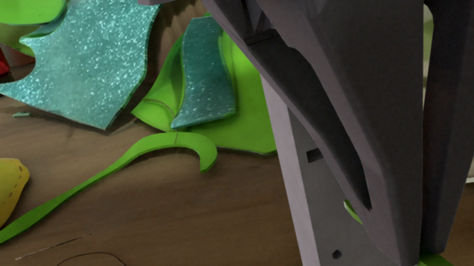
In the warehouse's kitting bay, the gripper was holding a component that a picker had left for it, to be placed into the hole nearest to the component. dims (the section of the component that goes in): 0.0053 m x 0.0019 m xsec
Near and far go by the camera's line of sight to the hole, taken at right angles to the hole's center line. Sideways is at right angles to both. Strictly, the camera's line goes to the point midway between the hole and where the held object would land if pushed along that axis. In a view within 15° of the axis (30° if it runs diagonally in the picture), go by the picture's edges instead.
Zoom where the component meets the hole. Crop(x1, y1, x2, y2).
crop(270, 120, 380, 230)
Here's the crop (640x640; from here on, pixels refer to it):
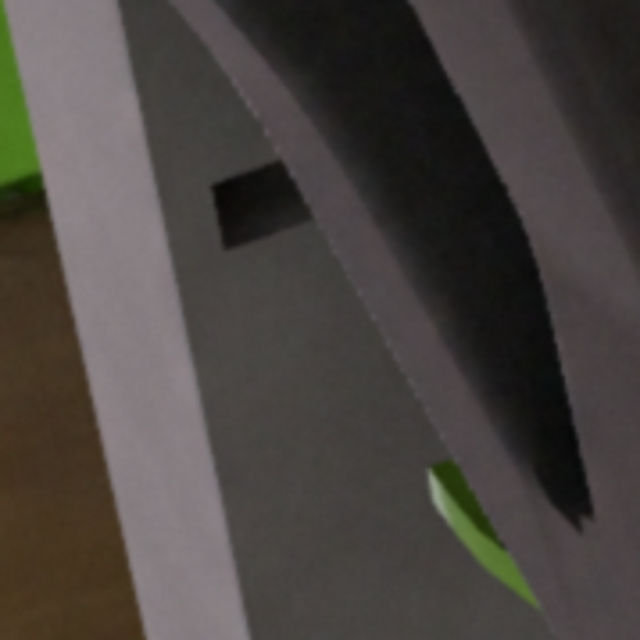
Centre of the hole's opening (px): (281, 195)
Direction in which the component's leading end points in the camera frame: [-0.36, -0.24, 0.90]

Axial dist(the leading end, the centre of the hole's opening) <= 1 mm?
No
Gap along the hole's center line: 22.3 mm
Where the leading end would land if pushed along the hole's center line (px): (261, 289)
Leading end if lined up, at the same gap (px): (471, 375)

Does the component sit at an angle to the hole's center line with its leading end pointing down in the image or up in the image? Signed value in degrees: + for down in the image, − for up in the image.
7

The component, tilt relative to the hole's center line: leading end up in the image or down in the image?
Down

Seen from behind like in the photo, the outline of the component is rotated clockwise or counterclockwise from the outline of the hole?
clockwise

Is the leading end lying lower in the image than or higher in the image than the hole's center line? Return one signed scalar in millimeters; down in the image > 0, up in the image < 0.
4.4

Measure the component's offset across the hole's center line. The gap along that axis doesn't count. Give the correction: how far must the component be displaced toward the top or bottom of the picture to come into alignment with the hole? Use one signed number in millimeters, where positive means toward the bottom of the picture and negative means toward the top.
-4.4 mm
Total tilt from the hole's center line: 8°
